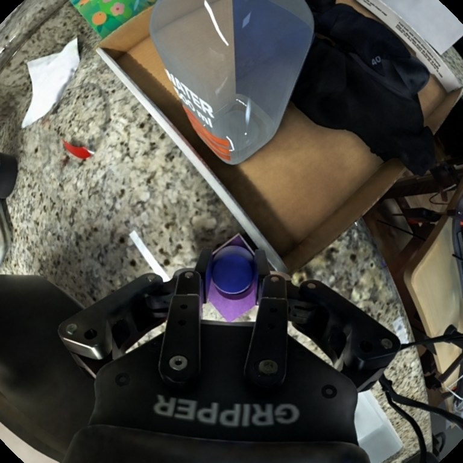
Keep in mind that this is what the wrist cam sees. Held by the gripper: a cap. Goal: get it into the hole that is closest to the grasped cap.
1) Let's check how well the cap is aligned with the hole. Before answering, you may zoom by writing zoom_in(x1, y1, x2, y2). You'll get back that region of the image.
zoom_in(170, 190, 310, 330)
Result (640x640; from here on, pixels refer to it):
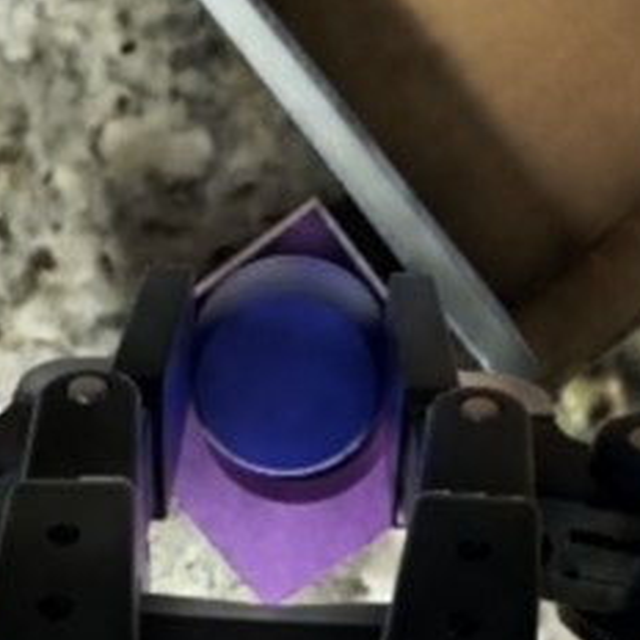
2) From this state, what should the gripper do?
Move the cap 0.09 cm right and 1.26 cm toward the bottom of the picture. Then slide it straight in.
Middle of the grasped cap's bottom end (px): [290, 352]
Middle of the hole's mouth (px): [296, 415]
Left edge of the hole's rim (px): [200, 414]
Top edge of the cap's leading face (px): [290, 254]
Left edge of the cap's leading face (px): [191, 351]
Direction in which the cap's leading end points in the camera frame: [0.04, -0.06, 1.00]
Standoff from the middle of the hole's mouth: 0.76 cm
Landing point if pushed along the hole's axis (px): [291, 343]
